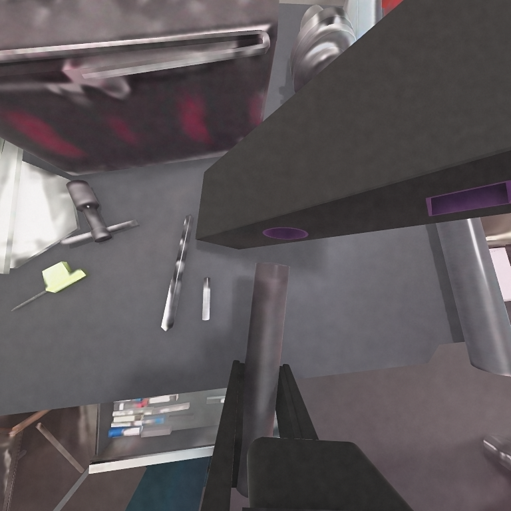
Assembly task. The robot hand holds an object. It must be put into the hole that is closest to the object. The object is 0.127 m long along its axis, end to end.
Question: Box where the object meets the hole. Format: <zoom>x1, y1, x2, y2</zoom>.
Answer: <zoom>140, 120, 390, 370</zoom>
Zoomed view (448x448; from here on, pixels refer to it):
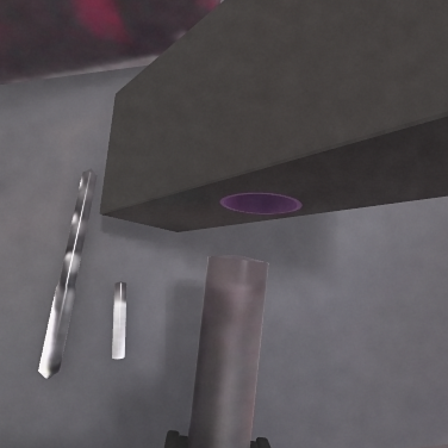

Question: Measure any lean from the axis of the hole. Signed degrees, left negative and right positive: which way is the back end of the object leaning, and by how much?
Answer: -3°

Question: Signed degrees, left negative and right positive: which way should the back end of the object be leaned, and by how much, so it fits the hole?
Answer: +3°

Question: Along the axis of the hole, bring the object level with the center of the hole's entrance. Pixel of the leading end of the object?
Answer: (241, 202)

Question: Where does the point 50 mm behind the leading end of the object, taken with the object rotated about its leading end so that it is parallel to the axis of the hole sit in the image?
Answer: (228, 410)

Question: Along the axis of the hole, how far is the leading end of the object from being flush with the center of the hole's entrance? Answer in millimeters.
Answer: 18.7 mm

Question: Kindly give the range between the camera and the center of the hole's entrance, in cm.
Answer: 11.3 cm

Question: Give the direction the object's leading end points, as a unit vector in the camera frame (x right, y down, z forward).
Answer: [0.11, -0.99, 0.04]

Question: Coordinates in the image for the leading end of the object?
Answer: (238, 255)

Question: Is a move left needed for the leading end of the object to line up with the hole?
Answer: No

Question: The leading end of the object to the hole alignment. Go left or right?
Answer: Right

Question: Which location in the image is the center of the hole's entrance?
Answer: (260, 204)

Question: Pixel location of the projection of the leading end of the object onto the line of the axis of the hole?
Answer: (257, 257)

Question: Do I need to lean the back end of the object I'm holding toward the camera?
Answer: Yes.

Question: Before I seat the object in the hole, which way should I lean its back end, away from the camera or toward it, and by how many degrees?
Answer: Toward the camera, by 6 degrees.
